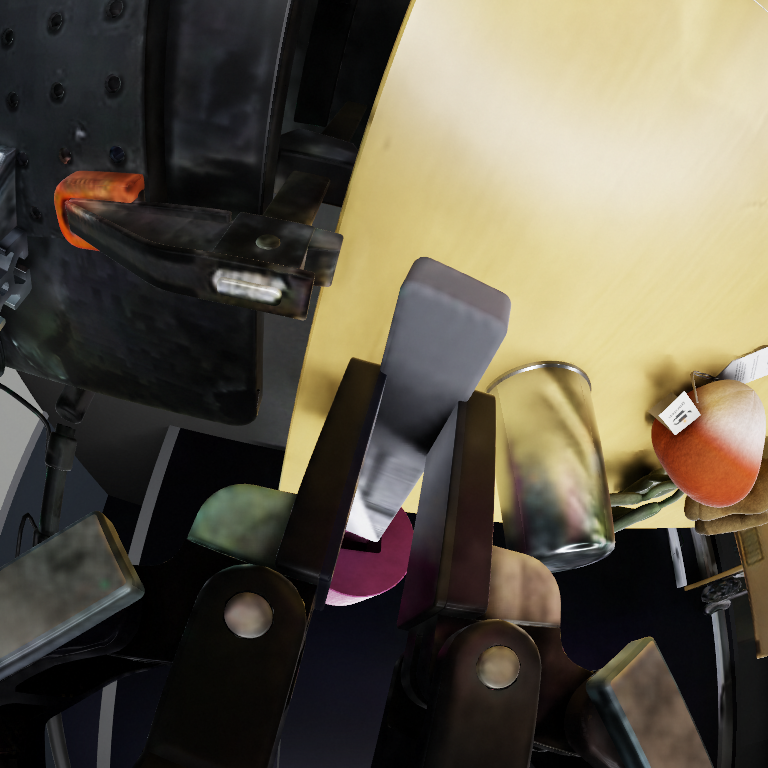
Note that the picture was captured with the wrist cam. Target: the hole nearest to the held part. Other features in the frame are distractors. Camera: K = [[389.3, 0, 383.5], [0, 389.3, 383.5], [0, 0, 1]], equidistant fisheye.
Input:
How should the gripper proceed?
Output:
Swing the held part's back end 7° right and 2° up in the image, pivoting on its leading end. Turn it 16° counterclockwise, as seen from its back end. Shift the held part 1.2 mm left and 4.2 mm down in the image. Then slide it straight in.
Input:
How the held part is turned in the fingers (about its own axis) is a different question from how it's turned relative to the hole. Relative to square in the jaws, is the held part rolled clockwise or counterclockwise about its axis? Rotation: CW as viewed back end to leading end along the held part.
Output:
Clockwise
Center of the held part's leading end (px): (362,527)
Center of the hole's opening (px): (358,538)
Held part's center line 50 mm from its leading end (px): (381,486)
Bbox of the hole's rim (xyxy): [333, 522, 382, 553]
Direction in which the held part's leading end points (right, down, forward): [-0.16, 0.57, 0.80]
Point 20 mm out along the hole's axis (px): (371,524)
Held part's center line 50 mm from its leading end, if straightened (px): (402,482)
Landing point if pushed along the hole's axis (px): (361,528)
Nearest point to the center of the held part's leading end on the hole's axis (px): (359,537)
